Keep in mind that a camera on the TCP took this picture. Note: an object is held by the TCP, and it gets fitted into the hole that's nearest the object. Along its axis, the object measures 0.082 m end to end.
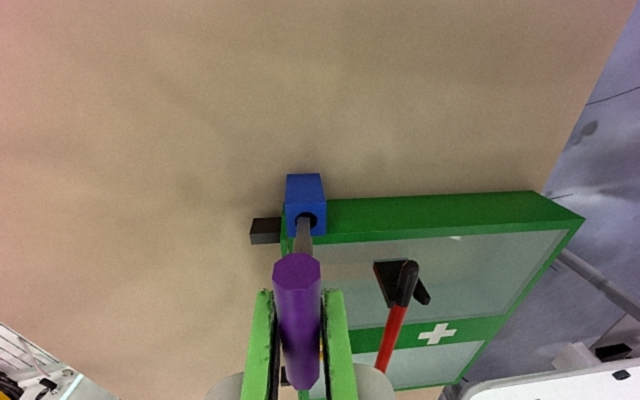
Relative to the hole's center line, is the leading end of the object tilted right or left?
Right
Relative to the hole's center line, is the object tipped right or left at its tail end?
Left
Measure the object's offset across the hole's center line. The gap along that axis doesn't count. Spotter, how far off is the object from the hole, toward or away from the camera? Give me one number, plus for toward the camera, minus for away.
+3 mm
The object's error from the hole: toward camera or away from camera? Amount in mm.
Toward camera, 3 mm.
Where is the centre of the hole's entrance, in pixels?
(306, 221)
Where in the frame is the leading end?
(303, 220)
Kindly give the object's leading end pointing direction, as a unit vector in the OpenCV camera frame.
[-0.05, -0.51, 0.86]
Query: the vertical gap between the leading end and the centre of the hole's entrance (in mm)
2
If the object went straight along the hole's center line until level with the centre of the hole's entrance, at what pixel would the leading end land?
(303, 218)
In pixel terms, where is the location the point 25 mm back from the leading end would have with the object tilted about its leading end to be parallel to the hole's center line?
(305, 245)
